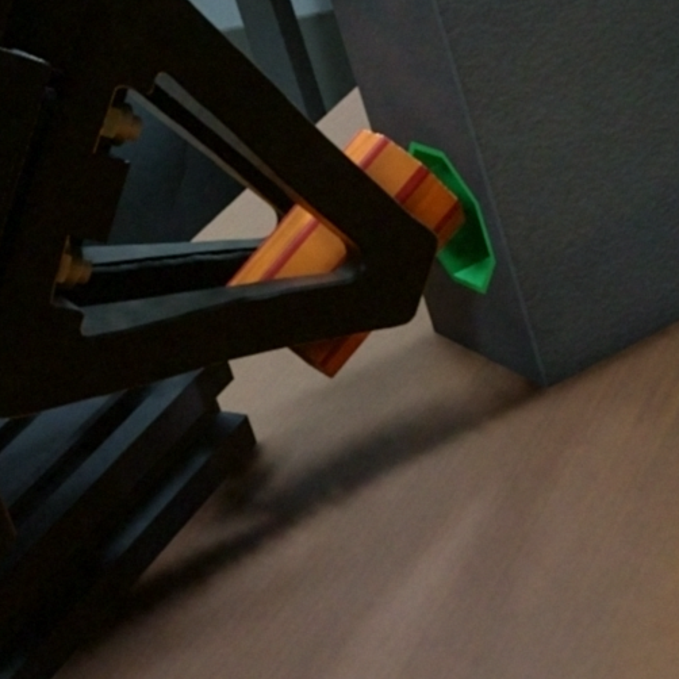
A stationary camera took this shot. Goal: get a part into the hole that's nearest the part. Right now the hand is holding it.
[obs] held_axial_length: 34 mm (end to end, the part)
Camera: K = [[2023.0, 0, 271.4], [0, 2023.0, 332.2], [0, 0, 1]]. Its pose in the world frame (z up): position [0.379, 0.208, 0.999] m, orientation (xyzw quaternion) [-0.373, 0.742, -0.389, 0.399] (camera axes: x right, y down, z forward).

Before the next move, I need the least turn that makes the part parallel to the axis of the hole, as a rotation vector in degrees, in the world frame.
[26, 0, 0]

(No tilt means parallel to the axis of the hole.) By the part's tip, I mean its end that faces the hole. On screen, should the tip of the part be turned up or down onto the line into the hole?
down

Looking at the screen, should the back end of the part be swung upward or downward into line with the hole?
upward

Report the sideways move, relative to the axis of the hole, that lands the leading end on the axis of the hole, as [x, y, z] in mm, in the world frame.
[3.0, 0.0, -10.7]

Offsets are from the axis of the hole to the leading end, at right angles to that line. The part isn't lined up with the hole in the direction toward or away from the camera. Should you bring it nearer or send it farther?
Farther

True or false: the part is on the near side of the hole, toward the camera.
True

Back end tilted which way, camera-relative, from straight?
Away from the camera.

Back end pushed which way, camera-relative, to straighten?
Toward the camera.

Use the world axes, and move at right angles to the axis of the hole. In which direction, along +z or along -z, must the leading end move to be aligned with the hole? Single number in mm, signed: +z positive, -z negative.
-10.7

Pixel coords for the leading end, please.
[414, 174]

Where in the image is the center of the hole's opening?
[447, 217]

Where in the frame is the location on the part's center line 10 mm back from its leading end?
[374, 220]

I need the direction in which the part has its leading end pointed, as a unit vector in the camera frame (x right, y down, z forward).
[0.65, -0.76, 0.08]

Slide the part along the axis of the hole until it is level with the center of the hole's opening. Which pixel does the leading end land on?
[439, 162]
